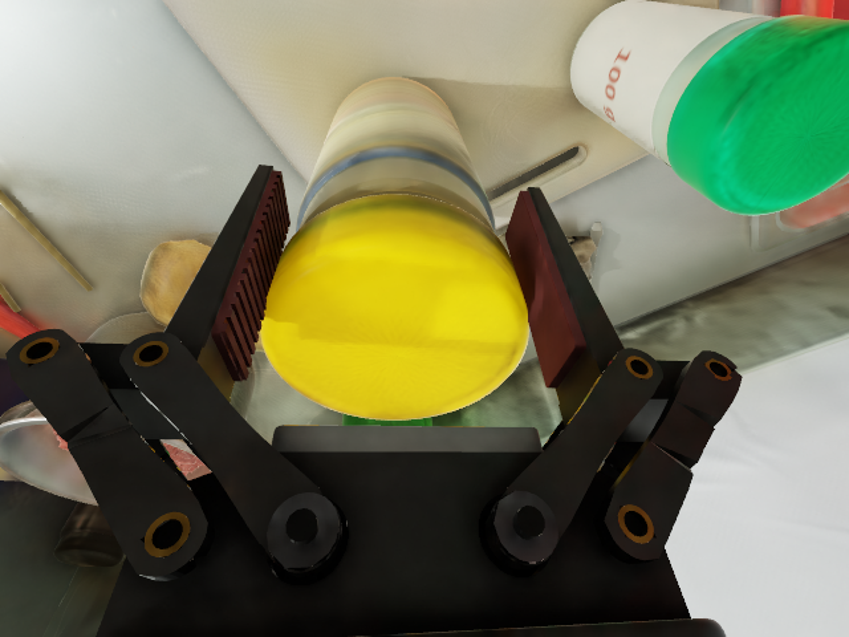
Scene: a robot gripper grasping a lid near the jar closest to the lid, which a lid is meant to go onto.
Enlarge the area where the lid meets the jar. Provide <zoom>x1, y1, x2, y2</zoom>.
<zoom>210, 80, 570, 440</zoom>
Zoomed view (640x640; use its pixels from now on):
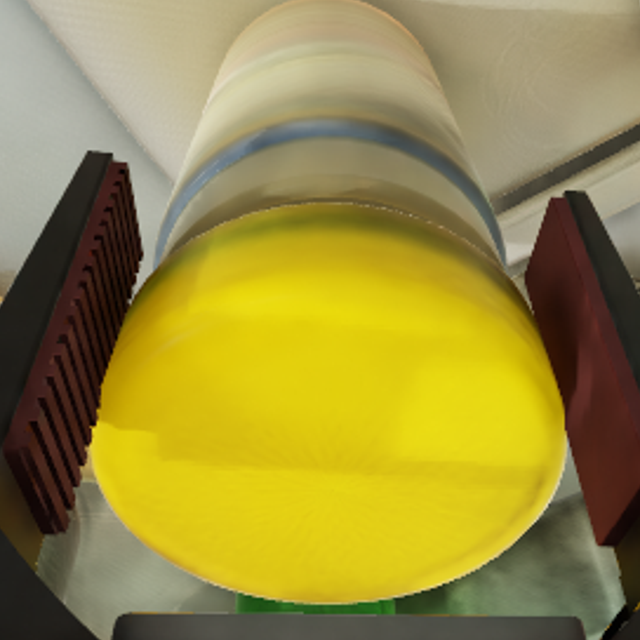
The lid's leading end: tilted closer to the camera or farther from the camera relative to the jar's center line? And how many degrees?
closer, 4 degrees
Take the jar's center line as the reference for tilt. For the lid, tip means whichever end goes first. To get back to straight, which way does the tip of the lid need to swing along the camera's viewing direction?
Away from the camera
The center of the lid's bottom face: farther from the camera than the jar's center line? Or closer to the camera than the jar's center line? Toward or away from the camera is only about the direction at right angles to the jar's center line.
farther
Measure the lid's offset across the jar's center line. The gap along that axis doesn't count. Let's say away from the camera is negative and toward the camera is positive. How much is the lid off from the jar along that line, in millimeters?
-1.2 mm
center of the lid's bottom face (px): (333, 393)
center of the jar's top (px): (335, 364)
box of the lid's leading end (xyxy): [117, 201, 543, 518]
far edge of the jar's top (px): (338, 493)
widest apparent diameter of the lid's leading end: 426 px
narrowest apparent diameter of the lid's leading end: 317 px
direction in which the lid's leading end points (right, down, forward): [-0.05, -0.71, 0.70]
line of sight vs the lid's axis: 43 degrees
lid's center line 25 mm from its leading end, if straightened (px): (335, 473)
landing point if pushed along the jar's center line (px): (333, 369)
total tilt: 4 degrees
